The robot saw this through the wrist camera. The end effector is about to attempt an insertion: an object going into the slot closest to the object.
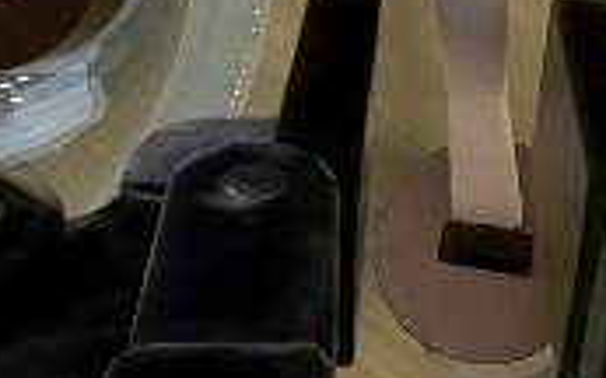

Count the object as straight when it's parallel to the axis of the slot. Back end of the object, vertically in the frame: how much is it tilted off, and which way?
3°, up
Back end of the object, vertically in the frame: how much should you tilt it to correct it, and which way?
3°, down
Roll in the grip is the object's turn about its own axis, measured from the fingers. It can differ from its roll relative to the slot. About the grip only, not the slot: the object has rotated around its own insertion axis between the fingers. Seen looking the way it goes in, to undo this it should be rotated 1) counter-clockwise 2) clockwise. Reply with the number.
1
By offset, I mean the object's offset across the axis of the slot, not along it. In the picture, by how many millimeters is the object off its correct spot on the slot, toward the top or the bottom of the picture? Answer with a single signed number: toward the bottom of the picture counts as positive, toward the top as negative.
-4.5 mm
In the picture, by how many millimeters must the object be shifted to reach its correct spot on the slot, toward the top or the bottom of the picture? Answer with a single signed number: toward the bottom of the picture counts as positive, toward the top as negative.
+4.5 mm
